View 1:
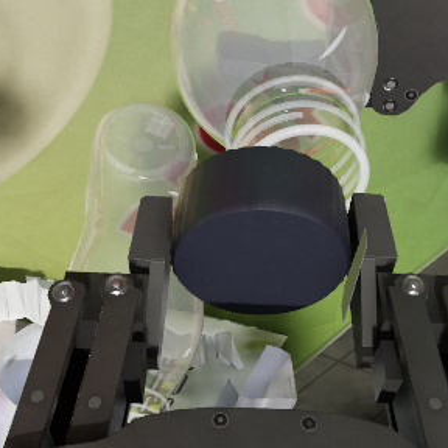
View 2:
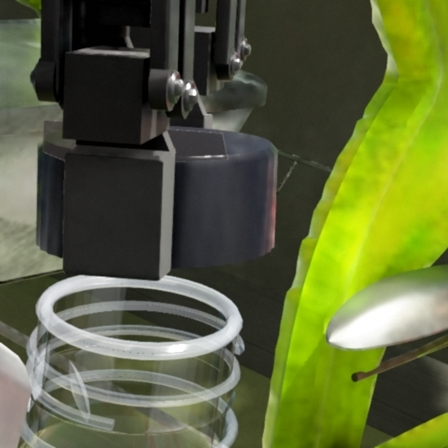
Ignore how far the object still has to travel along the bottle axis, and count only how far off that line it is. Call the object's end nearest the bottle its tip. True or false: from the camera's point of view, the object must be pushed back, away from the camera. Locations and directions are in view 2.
False
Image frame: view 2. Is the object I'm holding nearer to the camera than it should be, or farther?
It's farther than it should be.
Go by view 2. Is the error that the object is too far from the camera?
Yes
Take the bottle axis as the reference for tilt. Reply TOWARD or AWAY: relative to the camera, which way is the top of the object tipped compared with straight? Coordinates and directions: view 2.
AWAY
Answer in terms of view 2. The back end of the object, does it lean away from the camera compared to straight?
Yes
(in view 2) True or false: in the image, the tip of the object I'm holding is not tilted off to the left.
True
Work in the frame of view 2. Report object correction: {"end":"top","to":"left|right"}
{"end":"top","to":"right"}
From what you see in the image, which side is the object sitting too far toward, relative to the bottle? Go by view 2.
The right
